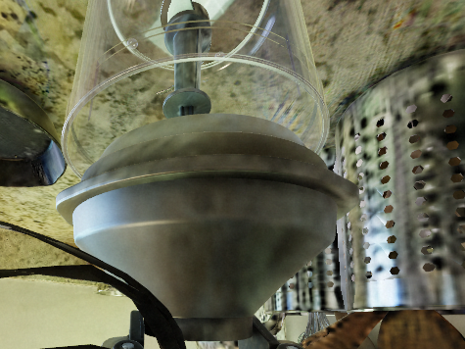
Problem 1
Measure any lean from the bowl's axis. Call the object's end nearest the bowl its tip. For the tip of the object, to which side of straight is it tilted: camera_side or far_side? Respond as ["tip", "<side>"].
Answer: ["tip", "camera_side"]
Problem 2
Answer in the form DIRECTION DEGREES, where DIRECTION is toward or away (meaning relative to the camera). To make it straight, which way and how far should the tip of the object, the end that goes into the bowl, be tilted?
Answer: away 5.4
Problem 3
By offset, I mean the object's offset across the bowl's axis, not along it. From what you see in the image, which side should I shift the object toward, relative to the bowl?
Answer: The left
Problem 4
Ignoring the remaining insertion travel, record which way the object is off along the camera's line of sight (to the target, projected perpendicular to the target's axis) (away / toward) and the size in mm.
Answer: Toward, 6.0 mm
